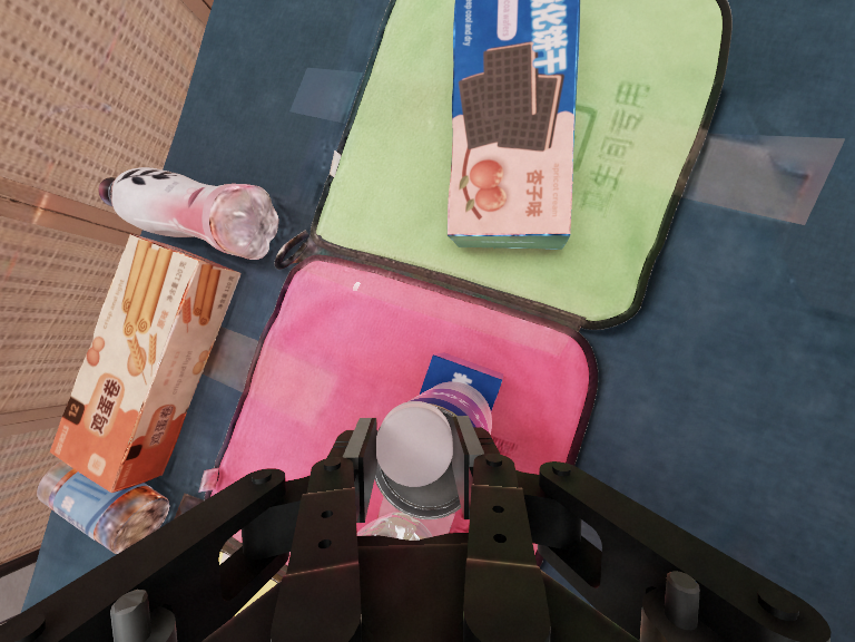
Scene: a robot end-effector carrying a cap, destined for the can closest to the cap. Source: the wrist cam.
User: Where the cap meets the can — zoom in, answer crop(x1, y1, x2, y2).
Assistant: crop(320, 310, 600, 590)
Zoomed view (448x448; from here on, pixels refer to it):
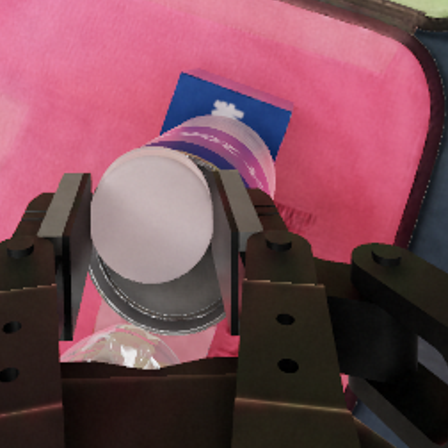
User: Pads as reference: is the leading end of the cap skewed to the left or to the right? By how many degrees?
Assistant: right, 2 degrees
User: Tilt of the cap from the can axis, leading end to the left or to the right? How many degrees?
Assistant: left, 13 degrees
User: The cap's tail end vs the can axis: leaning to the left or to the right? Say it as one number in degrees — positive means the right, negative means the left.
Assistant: 13
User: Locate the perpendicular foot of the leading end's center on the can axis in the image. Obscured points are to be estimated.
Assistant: (162, 247)
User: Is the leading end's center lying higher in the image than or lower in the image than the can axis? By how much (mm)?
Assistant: higher, 11.3 mm
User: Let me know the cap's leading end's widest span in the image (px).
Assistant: 118 px
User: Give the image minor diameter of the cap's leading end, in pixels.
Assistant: 115 px
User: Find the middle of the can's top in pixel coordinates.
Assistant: (167, 239)
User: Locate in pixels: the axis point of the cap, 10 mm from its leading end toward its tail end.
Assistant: (152, 215)
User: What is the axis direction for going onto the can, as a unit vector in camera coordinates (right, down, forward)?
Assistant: [0.22, 0.07, 0.97]
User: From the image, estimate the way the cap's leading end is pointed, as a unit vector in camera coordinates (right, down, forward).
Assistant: [-0.01, 0.05, 1.00]
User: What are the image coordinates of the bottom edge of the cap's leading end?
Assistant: (152, 264)
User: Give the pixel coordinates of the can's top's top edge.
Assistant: (167, 163)
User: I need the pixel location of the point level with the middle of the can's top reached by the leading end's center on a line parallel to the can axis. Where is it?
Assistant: (158, 199)
